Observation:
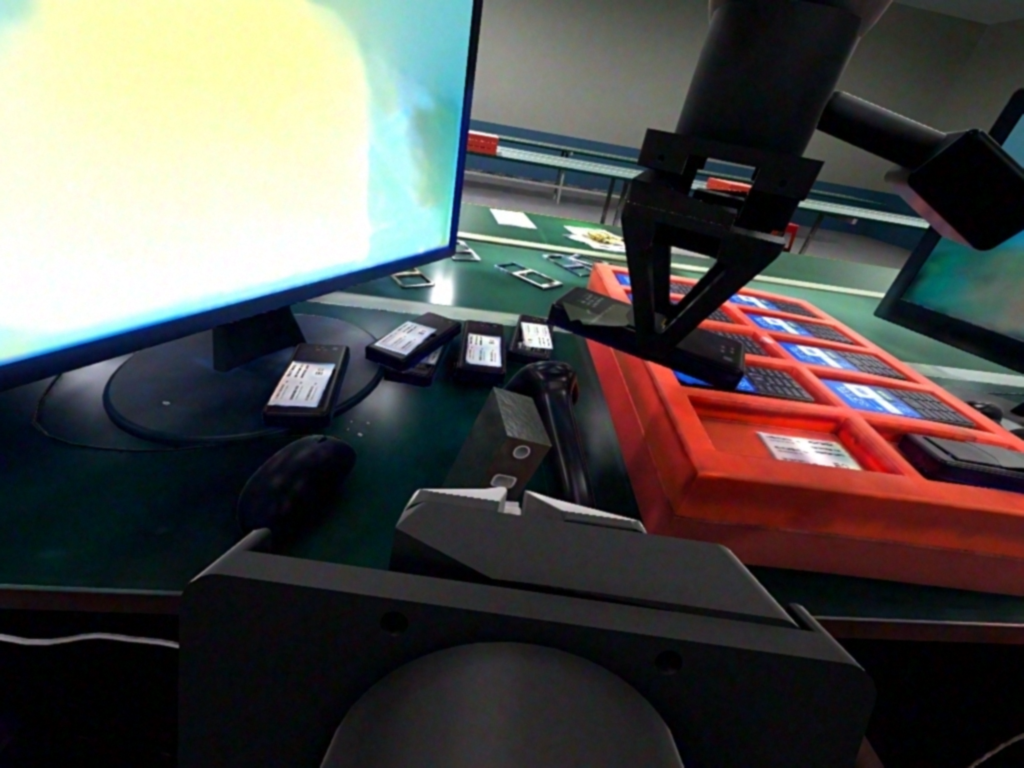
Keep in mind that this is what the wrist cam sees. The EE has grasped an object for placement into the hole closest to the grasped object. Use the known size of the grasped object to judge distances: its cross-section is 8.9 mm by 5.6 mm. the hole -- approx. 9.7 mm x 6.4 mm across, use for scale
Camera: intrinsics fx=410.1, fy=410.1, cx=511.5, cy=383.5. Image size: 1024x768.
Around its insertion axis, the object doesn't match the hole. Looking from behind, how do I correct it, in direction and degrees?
Clockwise by 21.9°

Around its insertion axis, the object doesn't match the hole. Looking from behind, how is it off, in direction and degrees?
Counter-clockwise by 21.9°

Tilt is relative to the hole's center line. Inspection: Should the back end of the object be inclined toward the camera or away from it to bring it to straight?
The back end should be inclined 18.0° away from the camera.

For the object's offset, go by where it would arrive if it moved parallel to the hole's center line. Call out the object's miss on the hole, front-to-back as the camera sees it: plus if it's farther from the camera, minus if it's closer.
-6.3 mm

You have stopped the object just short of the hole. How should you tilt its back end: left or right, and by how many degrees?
Right, 10.3°
